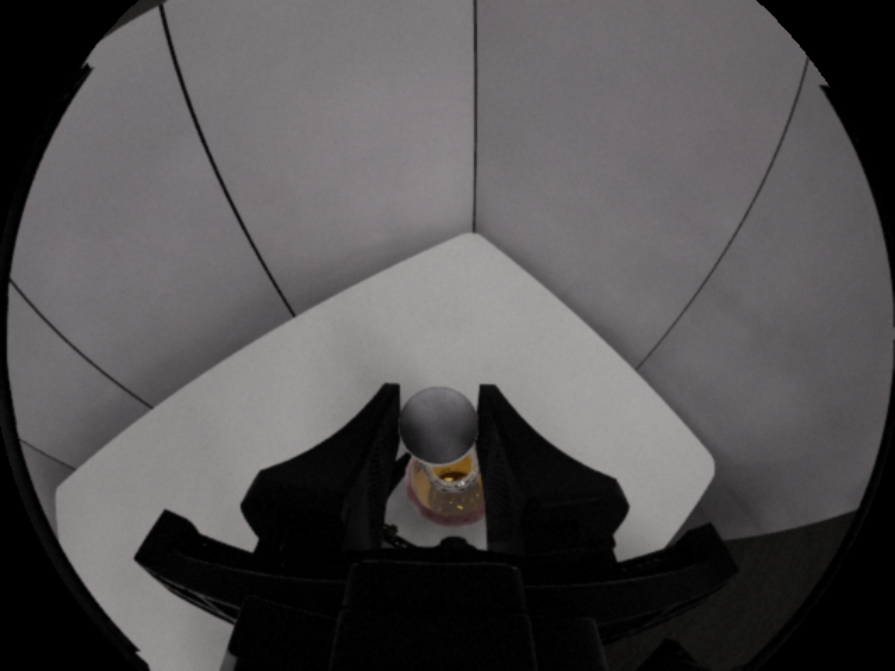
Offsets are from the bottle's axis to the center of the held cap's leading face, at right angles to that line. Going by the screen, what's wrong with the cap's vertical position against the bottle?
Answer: It's high
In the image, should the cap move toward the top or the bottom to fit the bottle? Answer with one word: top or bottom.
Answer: bottom
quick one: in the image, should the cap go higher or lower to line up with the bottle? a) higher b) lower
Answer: b
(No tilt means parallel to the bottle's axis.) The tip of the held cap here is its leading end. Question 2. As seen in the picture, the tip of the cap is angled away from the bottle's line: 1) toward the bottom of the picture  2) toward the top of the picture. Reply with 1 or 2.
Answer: 2
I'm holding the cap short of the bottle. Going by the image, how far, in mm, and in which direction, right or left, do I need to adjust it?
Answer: 4.4 mm, right
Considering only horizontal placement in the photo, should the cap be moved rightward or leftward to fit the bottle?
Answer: It should be moved rightward.
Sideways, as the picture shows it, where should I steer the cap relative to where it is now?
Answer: Further right
